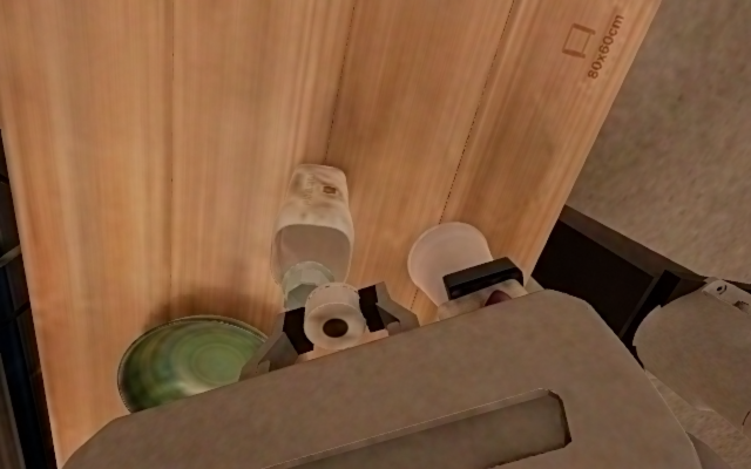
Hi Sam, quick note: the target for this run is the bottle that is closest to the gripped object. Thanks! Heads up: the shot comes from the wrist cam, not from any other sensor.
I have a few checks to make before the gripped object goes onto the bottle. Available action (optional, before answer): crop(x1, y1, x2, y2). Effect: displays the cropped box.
crop(260, 220, 430, 390)
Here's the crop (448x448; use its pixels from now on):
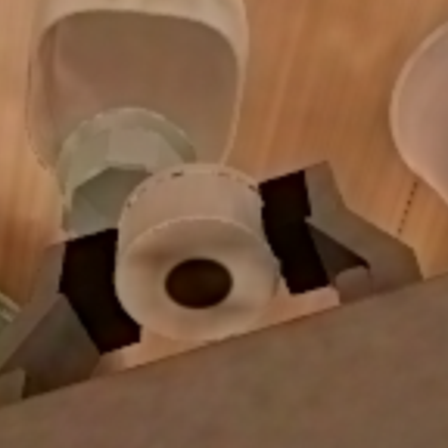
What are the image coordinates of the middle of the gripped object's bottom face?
(198, 223)
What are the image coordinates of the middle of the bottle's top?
(123, 213)
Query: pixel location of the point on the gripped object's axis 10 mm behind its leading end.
(198, 256)
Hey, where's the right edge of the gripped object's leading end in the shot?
(275, 224)
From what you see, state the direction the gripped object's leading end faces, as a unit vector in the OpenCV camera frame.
[-0.11, -0.48, 0.87]
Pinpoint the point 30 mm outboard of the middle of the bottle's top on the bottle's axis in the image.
(112, 311)
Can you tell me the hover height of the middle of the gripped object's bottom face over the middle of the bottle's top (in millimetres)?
4.4
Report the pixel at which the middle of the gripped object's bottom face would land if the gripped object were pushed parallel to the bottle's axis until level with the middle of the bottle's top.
(198, 210)
